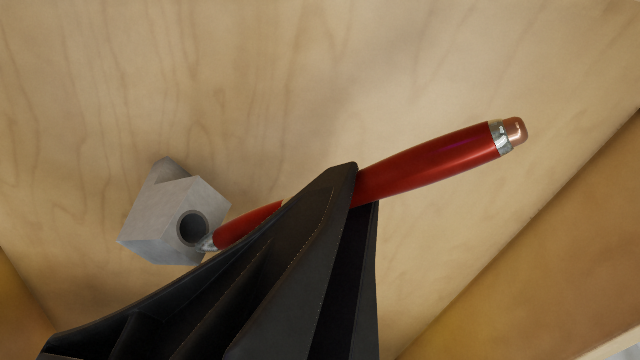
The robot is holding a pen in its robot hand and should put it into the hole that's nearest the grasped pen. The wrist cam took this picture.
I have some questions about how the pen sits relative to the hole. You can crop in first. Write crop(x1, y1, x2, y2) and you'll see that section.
crop(130, 180, 270, 320)
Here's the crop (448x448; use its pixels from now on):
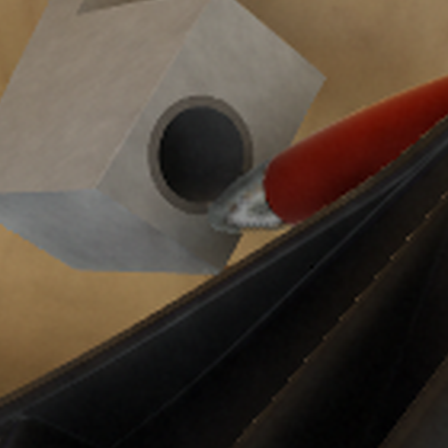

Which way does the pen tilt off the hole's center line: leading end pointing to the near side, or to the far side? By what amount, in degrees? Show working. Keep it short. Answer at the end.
Leading end at [216, 217]
30 mm back along its center line: [374, 159]
If it were straight, that would be at [358, 214]
The difference has a component of 22.4 px to the far side
At about 6.31 px/mm, that's 22.4 / 6.31 = 3.5 mm
Its rear end leans asin(3.5 / 30) = 7° that way, so its leading end points to the near side
Answer: Near side, 7°

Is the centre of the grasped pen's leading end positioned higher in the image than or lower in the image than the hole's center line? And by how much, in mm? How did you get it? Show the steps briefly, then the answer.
Leading end at [216, 217], hole at [202, 154]
Gap along the axis ≈ 2.4 mm
Pushed straight in, it lands at [207, 217]
Its miss has a component of 62.7 px toward the bottom of the picture
Scale that way ≈ 7.28 px/mm
Offset = 62.7 / 7.28 = 8.6 mm
Answer: Lower, 8.6 mm

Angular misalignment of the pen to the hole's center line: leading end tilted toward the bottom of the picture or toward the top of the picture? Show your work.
Leading end at [216, 217]
30 mm back along its center line: [374, 159]
If it were straight, that would be at [358, 214]
The difference has a component of 54.1 px toward the top of the picture
At about 8.14 px/mm, that's 54.1 / 8.14 = 6.6 mm
Its rear end leans asin(6.6 / 30) = 13° that way, so its leading end points toward the bottom of the picture
Answer: Down

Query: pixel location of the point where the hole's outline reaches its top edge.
[202, 105]

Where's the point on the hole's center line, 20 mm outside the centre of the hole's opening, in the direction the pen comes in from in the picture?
[290, 148]

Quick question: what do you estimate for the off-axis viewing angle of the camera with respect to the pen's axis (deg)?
42°

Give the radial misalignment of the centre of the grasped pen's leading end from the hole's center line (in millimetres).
8.6 mm
